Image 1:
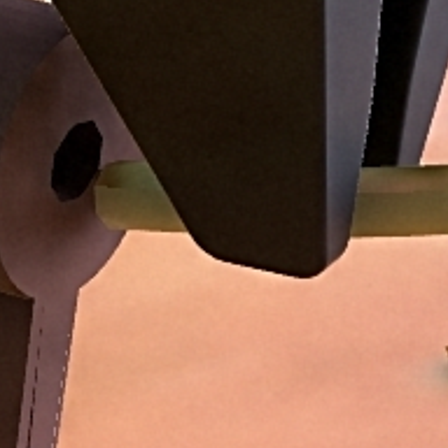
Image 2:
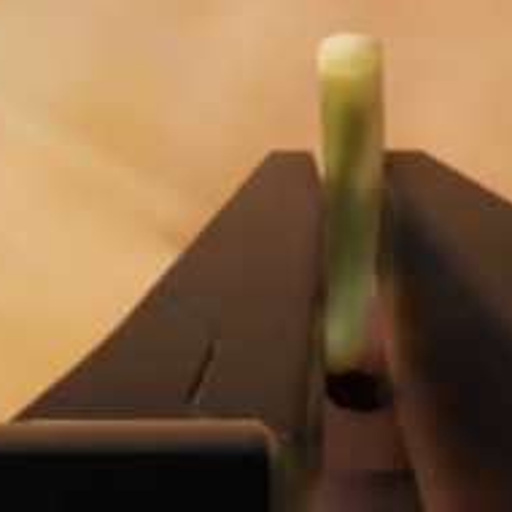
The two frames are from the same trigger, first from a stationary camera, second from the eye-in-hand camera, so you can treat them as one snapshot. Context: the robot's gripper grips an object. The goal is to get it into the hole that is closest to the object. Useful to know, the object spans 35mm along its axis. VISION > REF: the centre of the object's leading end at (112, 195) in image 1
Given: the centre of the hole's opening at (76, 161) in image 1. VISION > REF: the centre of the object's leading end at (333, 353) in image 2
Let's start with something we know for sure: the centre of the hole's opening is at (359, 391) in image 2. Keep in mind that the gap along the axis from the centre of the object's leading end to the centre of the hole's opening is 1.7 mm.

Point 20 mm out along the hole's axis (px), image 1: (299, 224)
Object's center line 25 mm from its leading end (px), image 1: (395, 197)
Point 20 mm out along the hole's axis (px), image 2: (379, 197)
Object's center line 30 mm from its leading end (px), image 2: (349, 95)
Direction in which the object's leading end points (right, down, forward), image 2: [0.02, 0.86, 0.51]
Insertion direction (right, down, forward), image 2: [-0.04, 0.95, 0.30]
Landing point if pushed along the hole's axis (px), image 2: (332, 368)
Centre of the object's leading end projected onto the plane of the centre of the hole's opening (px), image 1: (94, 189)
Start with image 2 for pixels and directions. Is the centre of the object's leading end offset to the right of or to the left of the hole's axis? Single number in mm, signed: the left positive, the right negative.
2.7
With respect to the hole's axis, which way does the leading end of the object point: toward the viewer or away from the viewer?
Away
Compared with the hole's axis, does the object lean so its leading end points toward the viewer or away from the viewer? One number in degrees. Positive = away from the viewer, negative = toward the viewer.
13
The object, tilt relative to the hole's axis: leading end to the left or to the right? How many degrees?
Right, 1°
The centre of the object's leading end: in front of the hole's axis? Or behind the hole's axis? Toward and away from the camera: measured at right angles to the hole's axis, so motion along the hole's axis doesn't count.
Behind
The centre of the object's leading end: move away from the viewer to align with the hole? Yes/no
No
